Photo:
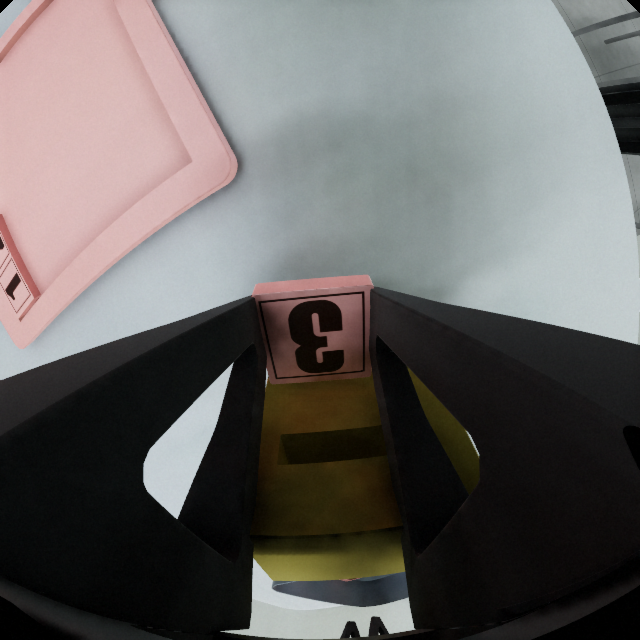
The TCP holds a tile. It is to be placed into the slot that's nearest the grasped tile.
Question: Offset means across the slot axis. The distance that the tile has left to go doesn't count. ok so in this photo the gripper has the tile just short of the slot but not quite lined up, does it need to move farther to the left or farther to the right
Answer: farther to the right
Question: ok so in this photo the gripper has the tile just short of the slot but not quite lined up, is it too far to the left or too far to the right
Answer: too far to the left
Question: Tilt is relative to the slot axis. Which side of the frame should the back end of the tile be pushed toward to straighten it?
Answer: Left
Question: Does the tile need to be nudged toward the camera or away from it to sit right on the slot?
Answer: Toward it
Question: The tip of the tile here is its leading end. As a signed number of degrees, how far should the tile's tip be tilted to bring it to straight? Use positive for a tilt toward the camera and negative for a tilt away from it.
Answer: +7.6°
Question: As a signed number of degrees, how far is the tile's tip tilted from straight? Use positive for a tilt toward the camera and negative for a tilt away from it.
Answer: -7.6°
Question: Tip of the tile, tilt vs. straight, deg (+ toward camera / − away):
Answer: -7.6°
